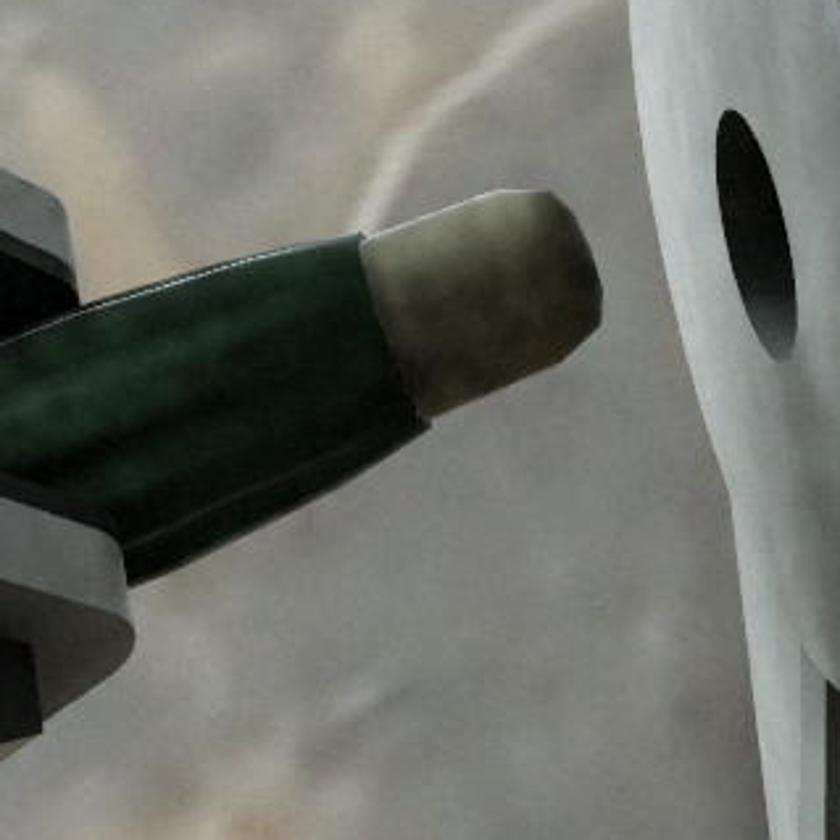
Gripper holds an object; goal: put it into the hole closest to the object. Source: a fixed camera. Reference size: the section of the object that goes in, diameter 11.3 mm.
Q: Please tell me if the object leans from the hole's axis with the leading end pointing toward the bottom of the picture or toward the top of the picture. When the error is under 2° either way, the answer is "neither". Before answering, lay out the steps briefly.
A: Leading end at (591, 250)
30 mm back along its center line: (110, 443)
If it were straight, that would be at (78, 368)
The difference has a component of 81.7 px toward the bottom of the picture
At about 17.68 px/mm, that's 81.7 / 17.68 = 4.6 mm
Its rear end leans asin(4.6 / 30) = 9° that way, so its leading end points toward the top of the picture
Answer: Up

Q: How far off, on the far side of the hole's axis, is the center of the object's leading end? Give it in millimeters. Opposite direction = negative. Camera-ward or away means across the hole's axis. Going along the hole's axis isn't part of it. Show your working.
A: Leading end at (591, 250), hole at (754, 235)
Gap along the axis ≈ 10.4 mm
Pushed straight in, it lands at (755, 213)
Its miss has a component of 5.3 px to the near side
Scale that way ≈ 3.93 px/mm
Offset = 5.3 / 3.93 = 1.3 mm
Answer: -1.3

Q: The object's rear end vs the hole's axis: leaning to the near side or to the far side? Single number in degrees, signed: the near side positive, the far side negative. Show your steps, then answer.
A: If it were straight, the object would be seen about 80° from end-on
It's seen about 91° from end-on
Its rear end leans 91 - 80 = 11° to the far side, so its leading end points to the near side
Answer: -11

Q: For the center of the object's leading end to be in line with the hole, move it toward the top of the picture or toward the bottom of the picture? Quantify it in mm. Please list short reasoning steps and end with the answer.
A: Leading end at (591, 250), hole at (754, 235)
Gap along the axis ≈ 10.4 mm
Pushed straight in, it lands at (755, 213)
Its miss has a component of 21.3 px toward the top of the picture
Scale that way ≈ 16.4 px/mm
Offset = 21.3 / 16.4 = 1.3 mm
Answer: Down, 1.3 mm
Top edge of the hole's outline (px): (727, 109)
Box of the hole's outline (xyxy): [715, 109, 797, 363]
